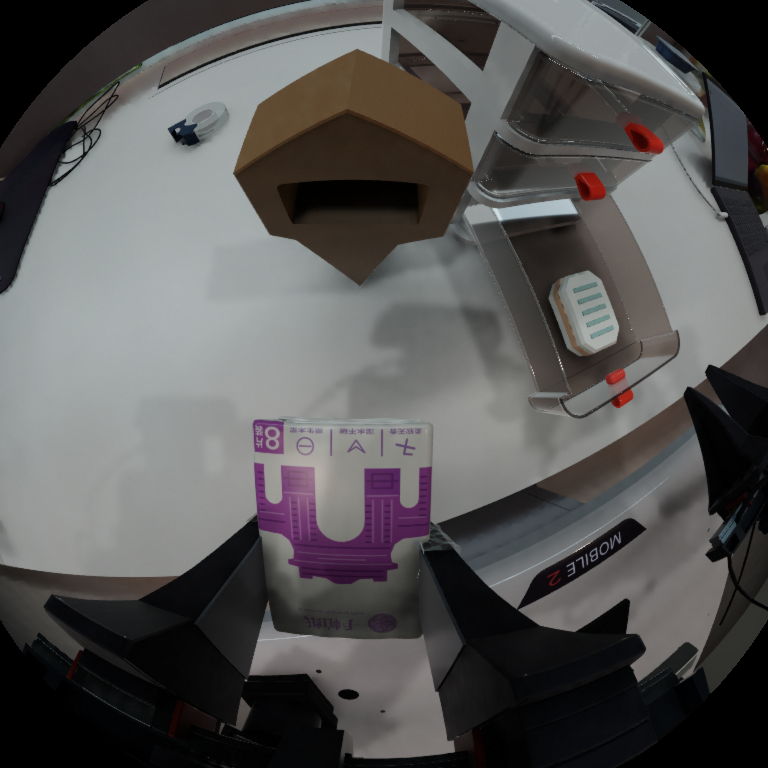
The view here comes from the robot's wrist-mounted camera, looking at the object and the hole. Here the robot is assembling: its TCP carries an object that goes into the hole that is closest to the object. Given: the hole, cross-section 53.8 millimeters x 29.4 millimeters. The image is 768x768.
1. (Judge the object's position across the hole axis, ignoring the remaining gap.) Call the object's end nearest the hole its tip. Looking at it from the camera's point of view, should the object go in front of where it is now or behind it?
behind
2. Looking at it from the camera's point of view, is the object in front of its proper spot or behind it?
front
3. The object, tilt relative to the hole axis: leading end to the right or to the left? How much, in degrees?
Left, 1 degree
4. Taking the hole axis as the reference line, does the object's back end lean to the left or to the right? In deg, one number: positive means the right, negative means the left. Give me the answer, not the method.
1
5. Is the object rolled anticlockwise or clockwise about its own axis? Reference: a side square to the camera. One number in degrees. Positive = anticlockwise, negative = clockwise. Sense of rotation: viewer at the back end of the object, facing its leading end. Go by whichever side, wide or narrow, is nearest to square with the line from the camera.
6
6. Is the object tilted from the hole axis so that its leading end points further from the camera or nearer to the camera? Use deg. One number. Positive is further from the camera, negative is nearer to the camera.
1
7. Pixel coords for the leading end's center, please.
[344, 418]
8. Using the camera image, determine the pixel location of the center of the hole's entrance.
[353, 203]
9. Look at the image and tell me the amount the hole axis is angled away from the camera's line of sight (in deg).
55 degrees
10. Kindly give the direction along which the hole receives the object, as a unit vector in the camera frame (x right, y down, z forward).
[0.02, -1.00, 0.04]
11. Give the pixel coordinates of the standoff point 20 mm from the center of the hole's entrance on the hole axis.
[350, 248]
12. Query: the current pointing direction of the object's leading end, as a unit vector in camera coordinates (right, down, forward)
[0.00, -1.00, 0.06]
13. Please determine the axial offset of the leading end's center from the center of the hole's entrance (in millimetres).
79 mm
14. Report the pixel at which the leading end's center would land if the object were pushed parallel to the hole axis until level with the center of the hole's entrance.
[353, 199]
